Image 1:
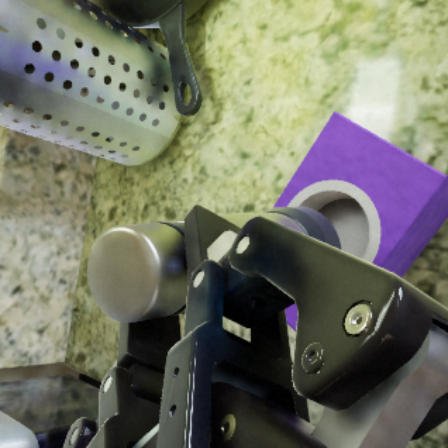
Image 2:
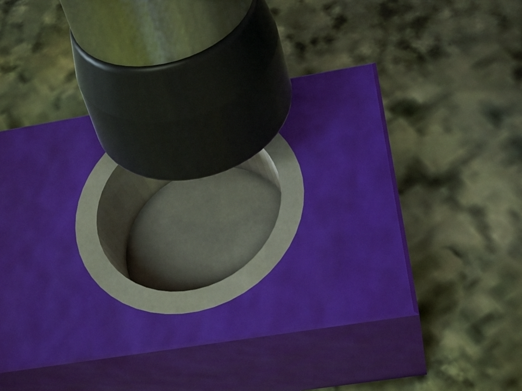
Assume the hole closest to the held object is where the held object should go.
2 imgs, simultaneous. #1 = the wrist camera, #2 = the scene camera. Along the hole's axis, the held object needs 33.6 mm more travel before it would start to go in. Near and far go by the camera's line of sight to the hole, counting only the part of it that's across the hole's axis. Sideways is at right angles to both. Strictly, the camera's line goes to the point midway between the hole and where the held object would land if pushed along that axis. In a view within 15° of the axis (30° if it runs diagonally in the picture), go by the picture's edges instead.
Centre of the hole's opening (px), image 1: (325, 235)
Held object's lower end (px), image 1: (297, 252)
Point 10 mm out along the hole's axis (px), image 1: (318, 232)
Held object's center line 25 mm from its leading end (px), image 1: (278, 255)
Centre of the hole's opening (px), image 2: (187, 203)
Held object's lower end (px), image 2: (194, 108)
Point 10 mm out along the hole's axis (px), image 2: (177, 186)
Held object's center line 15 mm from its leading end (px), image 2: (181, 65)
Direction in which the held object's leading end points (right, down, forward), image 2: [0.16, 0.63, 0.76]
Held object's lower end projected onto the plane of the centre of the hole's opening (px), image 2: (225, 173)
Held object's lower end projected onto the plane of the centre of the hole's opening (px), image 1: (324, 257)
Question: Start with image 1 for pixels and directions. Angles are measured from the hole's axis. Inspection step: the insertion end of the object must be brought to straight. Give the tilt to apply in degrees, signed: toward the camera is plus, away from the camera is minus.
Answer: 8°
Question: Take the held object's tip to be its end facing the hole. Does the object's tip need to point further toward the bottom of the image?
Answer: Yes
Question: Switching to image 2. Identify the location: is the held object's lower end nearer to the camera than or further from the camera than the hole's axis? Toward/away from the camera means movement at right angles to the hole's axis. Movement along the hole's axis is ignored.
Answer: Further
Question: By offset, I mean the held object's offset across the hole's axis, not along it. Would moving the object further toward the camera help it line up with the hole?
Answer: Yes
